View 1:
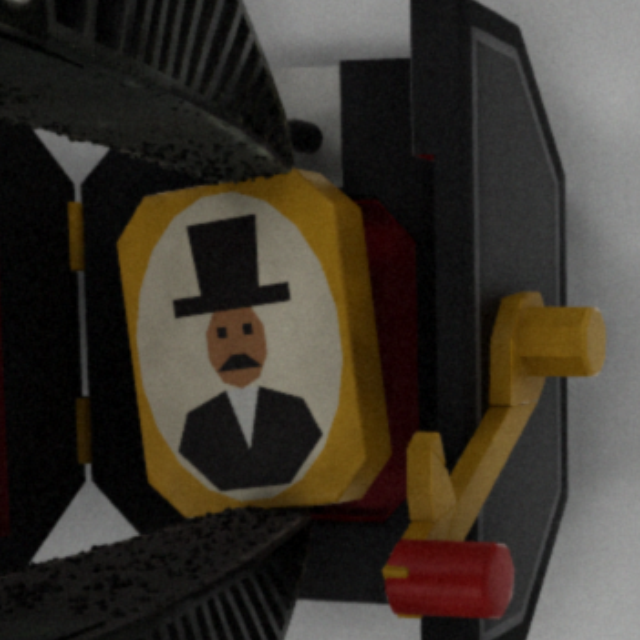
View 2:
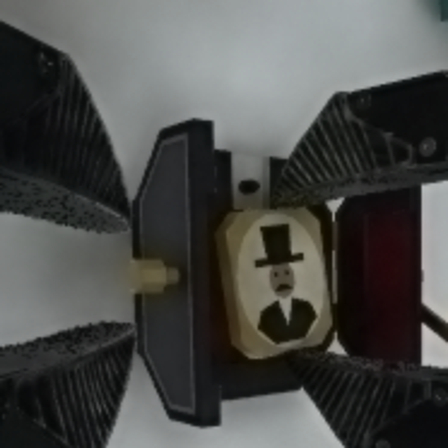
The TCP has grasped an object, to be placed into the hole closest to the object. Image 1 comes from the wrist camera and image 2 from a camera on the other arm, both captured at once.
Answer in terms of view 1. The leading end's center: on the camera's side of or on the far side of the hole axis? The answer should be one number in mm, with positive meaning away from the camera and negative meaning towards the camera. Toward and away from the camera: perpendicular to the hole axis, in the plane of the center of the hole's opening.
-0.5
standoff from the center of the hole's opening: 8.2 mm
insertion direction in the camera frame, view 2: [-0.73, -0.05, 0.68]
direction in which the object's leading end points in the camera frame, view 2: [-0.67, -0.03, 0.74]
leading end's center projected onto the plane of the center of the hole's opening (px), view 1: (299, 346)
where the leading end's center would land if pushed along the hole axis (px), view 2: (255, 281)
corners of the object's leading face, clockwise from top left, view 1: (143, 206), (357, 167), (399, 494), (184, 516)
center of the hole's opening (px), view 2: (254, 288)
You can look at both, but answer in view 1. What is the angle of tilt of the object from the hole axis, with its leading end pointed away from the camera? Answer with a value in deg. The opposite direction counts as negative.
-4
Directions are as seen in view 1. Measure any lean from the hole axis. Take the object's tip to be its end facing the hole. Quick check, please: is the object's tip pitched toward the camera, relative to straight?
Yes
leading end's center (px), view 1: (268, 347)
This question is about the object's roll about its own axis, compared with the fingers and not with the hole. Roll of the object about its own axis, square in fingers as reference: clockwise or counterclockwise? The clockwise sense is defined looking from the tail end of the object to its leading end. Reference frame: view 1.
counterclockwise
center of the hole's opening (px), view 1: (297, 361)
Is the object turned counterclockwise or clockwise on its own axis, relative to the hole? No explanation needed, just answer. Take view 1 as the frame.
counterclockwise
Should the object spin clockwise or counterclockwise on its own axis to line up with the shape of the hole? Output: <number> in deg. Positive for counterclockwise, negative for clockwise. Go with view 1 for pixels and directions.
-8
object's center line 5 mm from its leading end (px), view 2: (279, 280)
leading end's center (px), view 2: (270, 281)
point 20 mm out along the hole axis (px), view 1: (217, 365)
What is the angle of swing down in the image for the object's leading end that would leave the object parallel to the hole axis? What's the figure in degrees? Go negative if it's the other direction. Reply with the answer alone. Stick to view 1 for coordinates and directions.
-1
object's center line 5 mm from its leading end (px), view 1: (246, 347)
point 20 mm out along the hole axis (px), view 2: (292, 288)
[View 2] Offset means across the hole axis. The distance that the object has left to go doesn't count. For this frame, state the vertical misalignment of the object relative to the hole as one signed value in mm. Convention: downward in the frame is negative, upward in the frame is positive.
+2.4 mm
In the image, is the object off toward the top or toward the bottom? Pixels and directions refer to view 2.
Top
